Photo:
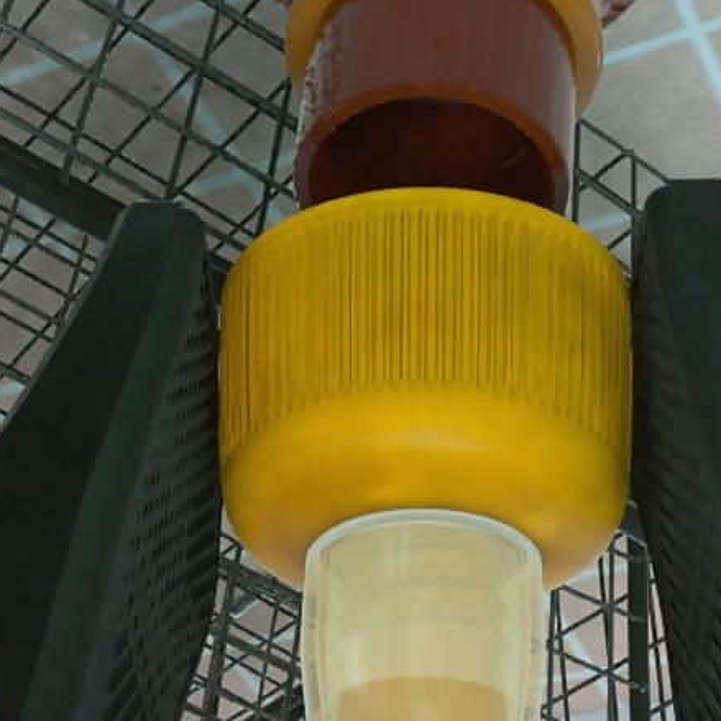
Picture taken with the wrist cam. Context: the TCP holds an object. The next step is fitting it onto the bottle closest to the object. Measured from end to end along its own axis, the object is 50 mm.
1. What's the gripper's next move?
Swing the object's back end 3.9° left and 8.6° toward the camera, pivoting on its leading end. Shift the object 2.0 mm away from the camera. Then guide it straight on.

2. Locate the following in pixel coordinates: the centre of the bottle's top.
x=430, y=190

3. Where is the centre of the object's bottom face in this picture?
x=425, y=307

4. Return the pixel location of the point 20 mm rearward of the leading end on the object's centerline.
x=426, y=537

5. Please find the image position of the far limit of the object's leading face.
x=415, y=409

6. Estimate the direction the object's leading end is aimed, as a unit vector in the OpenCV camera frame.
[0.02, -0.80, 0.60]

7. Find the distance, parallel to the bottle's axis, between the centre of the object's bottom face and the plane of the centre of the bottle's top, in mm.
15.5 mm

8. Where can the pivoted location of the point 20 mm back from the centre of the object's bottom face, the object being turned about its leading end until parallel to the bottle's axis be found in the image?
x=409, y=515

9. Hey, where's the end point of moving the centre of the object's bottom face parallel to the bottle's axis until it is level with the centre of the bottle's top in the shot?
x=435, y=174
